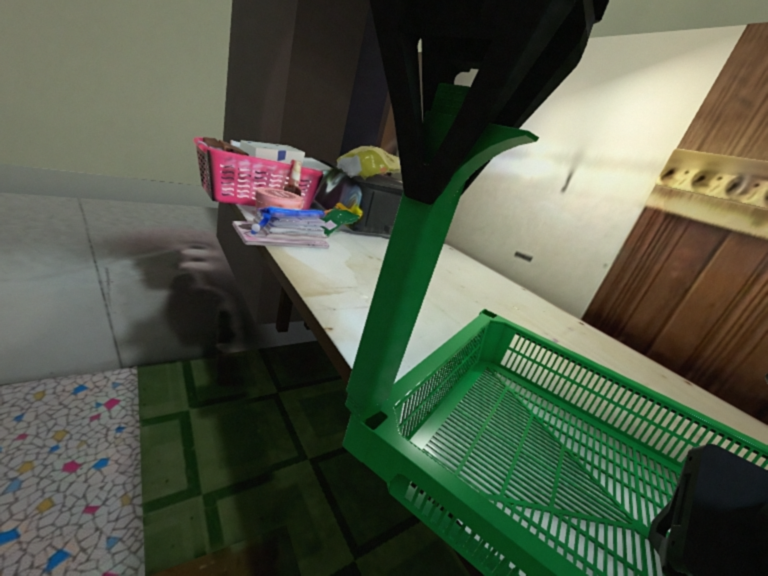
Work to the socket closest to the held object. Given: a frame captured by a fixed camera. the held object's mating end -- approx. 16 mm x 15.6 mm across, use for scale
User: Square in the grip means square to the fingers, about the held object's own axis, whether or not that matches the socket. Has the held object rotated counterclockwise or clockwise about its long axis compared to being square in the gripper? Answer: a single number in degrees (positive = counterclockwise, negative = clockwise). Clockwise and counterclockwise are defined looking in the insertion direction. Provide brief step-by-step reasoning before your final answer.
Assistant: Across its bottom, its midline runs from x=353, y=399 to x=370, y=416
Square in the fingers, that would run from x=352, y=400 to x=372, y=415
So it's rolled about 10° clockwise
Final answer: -10
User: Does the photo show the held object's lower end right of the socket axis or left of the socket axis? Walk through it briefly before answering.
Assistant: Bottom at x=361, y=408, socket at x=370, y=415
Gap along the axis ≈ 4.8 mm
Pushed straight in, it lands at x=360, y=414
Its miss has a component of 10.7 px left
Scale that way ≈ 1.65 px/mm
Offset = 10.7 / 1.65 = 6.5 mm
Final answer: left
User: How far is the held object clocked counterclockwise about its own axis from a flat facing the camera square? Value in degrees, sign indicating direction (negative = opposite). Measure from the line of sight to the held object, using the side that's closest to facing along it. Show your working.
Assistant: Across its bottom, its midline runs from x=353, y=399 to x=370, y=416
Square to the camera, that would run from x=349, y=404 to x=374, y=412
So it's rolled about 35° clockwise
Final answer: -35
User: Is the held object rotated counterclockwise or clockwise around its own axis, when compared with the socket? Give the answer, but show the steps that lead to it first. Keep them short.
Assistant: Across its bottom, its midline runs from x=353, y=399 to x=370, y=416
Matched to the socket, that would run from x=352, y=400 to x=372, y=415
So it's rolled about 10° clockwise
Final answer: clockwise
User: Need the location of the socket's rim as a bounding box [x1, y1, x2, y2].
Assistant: [352, 401, 388, 430]
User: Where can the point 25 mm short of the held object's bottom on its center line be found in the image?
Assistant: x=372, y=375
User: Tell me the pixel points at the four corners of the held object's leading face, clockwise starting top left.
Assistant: x=344, y=404, x=362, y=395, x=379, y=411, x=360, y=422
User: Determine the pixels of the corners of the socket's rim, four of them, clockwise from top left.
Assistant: x=352, y=414, x=368, y=401, x=388, y=416, x=373, y=430
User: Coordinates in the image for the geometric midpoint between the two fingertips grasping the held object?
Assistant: x=429, y=202
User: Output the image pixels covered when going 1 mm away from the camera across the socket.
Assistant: 1.2
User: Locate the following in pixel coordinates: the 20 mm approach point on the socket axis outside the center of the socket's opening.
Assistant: x=379, y=390
